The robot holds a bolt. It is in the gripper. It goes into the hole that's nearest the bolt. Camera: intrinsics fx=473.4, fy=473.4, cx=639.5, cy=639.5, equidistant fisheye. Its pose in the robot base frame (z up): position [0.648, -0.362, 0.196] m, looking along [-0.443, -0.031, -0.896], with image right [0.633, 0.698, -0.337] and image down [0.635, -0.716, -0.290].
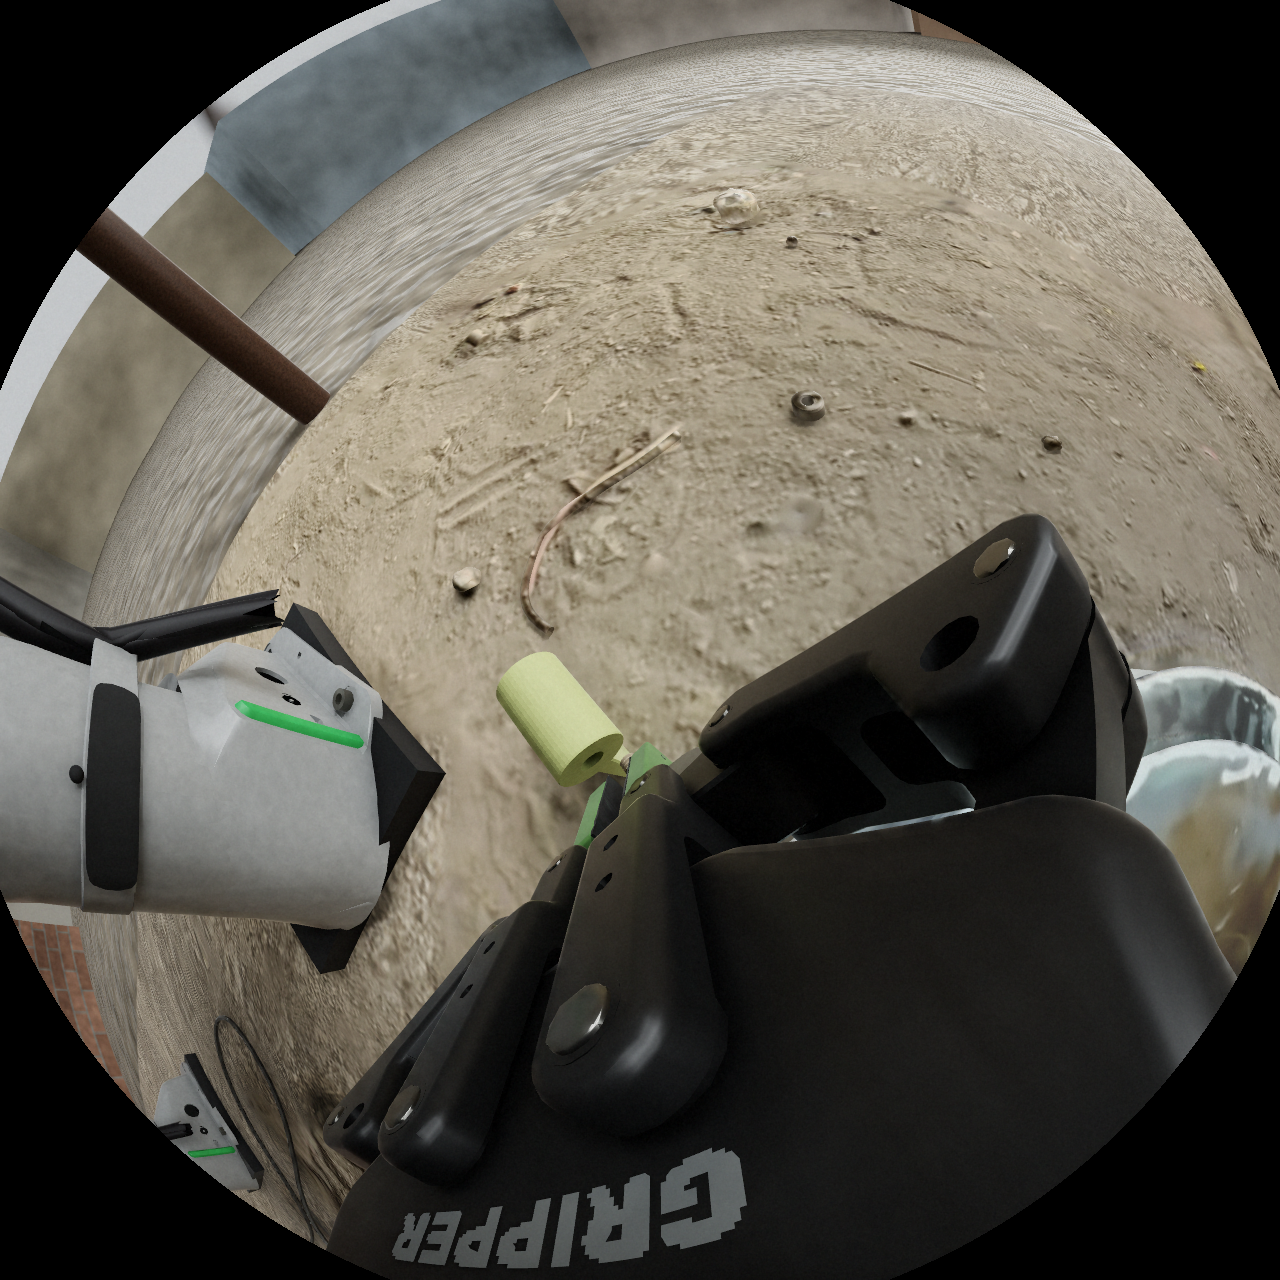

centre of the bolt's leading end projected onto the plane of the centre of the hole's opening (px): [612, 740]
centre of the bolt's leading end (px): [627, 758]
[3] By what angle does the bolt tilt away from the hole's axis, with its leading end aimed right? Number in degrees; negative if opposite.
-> 4
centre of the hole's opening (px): [592, 761]
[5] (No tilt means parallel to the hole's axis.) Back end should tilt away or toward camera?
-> away
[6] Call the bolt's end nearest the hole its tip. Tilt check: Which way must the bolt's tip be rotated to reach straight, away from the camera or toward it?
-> The tip must be rotated 11° toward the camera.
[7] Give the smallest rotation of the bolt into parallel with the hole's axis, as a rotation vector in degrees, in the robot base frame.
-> [0, 12, 1]
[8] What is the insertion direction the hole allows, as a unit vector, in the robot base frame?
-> [-1.00, 0.00, 0.00]
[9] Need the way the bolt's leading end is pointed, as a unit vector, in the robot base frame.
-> [-0.98, 0.02, -0.20]
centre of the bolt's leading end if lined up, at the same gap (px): [607, 779]
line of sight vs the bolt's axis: 62°
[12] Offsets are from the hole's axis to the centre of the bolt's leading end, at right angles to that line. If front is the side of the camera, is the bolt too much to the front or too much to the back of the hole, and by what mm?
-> Too much to the front, 3.1 mm.
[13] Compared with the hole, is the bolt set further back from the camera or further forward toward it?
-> Further forward
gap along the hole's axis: 7.4 mm
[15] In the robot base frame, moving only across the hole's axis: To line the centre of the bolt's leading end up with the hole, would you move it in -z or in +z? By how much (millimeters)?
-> 0.7 mm -z
